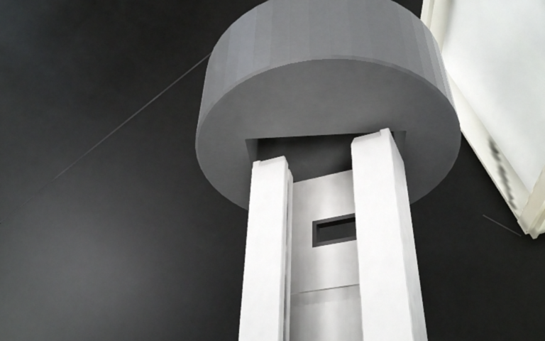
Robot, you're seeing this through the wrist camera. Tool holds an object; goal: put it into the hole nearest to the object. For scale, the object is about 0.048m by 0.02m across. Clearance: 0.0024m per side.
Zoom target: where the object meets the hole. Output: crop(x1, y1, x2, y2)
crop(210, 41, 510, 341)
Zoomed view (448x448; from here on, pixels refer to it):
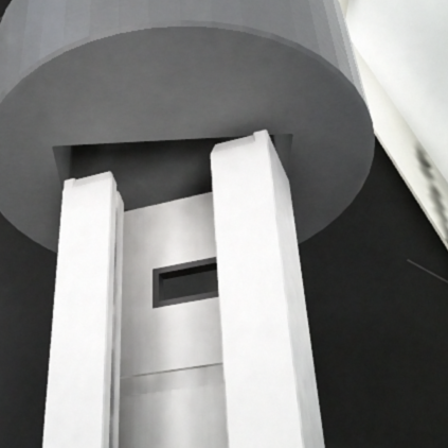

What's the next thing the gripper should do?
Twist the object 19° clockwise, as seen from its back end. Then push it straight in.

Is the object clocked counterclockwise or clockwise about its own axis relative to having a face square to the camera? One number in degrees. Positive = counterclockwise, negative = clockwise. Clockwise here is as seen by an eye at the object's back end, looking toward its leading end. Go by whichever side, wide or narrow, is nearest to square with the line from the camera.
+19
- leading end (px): x=175, y=180
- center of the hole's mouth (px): x=172, y=175
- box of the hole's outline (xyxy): [51, 133, 293, 211]
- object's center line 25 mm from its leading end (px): x=177, y=274
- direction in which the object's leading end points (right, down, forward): [0.04, -0.81, 0.58]
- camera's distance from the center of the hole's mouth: 17.8 cm
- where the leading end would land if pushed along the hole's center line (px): x=175, y=175
